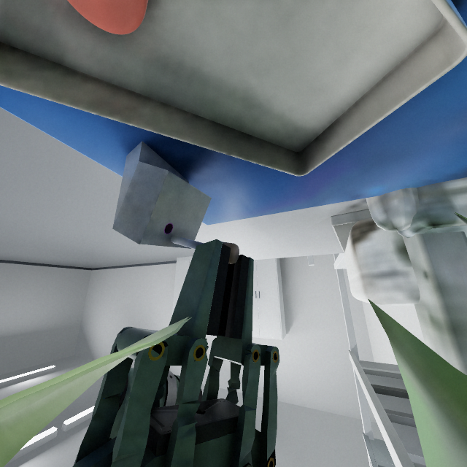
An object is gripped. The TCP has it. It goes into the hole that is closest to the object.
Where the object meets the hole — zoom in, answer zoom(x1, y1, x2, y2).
zoom(120, 190, 220, 290)
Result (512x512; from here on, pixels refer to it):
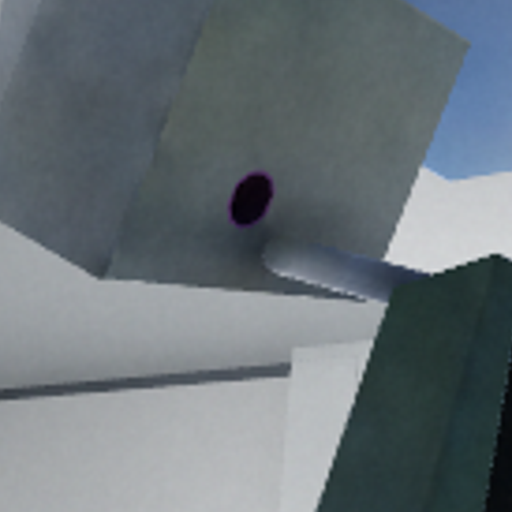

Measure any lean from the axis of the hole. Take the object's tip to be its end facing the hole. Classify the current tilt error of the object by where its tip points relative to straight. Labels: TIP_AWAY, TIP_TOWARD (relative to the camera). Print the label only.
TIP_AWAY

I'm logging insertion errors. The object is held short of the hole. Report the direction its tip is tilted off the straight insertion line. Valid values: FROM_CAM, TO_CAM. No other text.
FROM_CAM

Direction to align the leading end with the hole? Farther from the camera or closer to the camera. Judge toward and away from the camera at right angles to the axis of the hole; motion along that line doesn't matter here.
Closer

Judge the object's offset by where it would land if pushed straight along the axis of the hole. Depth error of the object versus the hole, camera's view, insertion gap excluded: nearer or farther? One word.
farther

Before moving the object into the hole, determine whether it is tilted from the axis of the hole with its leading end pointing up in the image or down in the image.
Down

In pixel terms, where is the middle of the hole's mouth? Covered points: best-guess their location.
(251, 199)

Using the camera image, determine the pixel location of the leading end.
(274, 252)

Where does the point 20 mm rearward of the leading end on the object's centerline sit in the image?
(376, 275)

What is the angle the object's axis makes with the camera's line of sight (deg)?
47.1°

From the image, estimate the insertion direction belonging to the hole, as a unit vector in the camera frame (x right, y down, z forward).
[-0.85, -0.36, 0.39]

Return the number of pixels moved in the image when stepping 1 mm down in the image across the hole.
6.8

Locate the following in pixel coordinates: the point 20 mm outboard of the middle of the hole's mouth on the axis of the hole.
(352, 248)

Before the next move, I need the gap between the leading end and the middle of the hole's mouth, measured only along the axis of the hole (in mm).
1.0 mm

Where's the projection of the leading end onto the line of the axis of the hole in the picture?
(256, 201)

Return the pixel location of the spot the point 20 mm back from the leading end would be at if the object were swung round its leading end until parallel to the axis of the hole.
(371, 302)

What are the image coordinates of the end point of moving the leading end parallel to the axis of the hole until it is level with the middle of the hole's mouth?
(269, 250)

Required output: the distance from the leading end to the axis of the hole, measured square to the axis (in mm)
10.7 mm
